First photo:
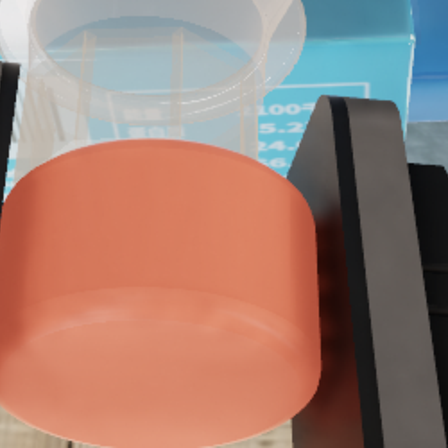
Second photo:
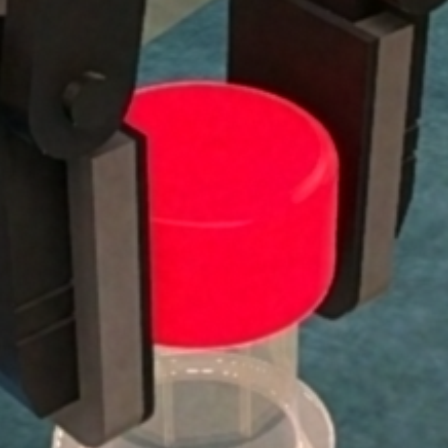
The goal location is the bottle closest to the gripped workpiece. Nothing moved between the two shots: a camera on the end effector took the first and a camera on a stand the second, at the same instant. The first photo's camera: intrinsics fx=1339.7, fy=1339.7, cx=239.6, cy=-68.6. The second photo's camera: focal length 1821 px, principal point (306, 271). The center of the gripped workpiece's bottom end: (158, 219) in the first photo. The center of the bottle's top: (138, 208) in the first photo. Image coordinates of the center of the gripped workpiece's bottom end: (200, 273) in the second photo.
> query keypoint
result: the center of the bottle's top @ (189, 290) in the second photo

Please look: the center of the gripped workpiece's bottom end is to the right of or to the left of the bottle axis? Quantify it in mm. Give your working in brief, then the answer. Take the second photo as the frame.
Leading end at (200, 273), bottle at (189, 290)
Gap along the axis ≈ 1.2 mm
Pushed straight on, it lands at (200, 282)
Its miss has a component of 11.2 px to the right
Scale that way ≈ 9.05 px/mm
Offset = 11.2 / 9.05 = 1.2 mm
=> Right, 1.2 mm
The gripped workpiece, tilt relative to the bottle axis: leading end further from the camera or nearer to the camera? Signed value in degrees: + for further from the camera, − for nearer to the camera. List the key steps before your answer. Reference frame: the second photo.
Leading end at (200, 273)
10 mm back along its center line: (199, 198)
If it were straight, that would be at (198, 197)
The difference has a component of 0.7 px nearer to the camera
At about 5.04 px/mm, that's 0.7 / 5.04 = 0.1 mm
Its rear end leans asin(0.1 / 10) = 1° that way, so its leading end points further from the camera
=> +1
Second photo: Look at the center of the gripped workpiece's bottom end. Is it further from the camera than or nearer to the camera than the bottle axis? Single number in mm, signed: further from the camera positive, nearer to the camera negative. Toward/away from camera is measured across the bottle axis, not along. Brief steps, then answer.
The second photo: leading end at (200, 273), bottle at (189, 290)
The first photo: leading end at (158, 219), bottle at (138, 208)
Let g be the gap along the axis, d the offset away from the second photo's camera, and s the offset to the right in the second photo
s ≈ 1.2 mm
In the second photo it looks 1.8 mm out along the axis: 0.81 g + 0.58 d = 1.8
In the first photo it looks 0.9 mm out along the axis: 0.85 g - 0.37 d + 0.38 s = 0.9
Solving: g = 1.2 mm, d = 1.5 mm
=> +1.5
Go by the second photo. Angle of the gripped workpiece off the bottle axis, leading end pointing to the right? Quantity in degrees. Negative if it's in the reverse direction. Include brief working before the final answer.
Leading end at (200, 273)
10 mm back along its center line: (199, 198)
If it were straight, that would be at (198, 197)
The difference has a component of 1.0 px to the right
At about 9.32 px/mm, that's 1.0 / 9.32 = 0.1 mm
Its rear end leans asin(0.1 / 10) = 1° that way, so its leading end points to the left
=> -1
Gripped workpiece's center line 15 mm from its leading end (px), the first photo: (150, 372)
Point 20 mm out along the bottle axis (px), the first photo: (127, 413)
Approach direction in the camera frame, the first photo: [0.00, -0.72, 0.69]
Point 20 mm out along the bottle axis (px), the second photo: (185, 134)
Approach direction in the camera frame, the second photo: [-0.01, 0.82, 0.57]
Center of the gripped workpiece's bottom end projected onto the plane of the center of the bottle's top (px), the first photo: (158, 208)
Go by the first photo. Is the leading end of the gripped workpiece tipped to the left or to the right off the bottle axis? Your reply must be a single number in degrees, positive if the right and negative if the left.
0
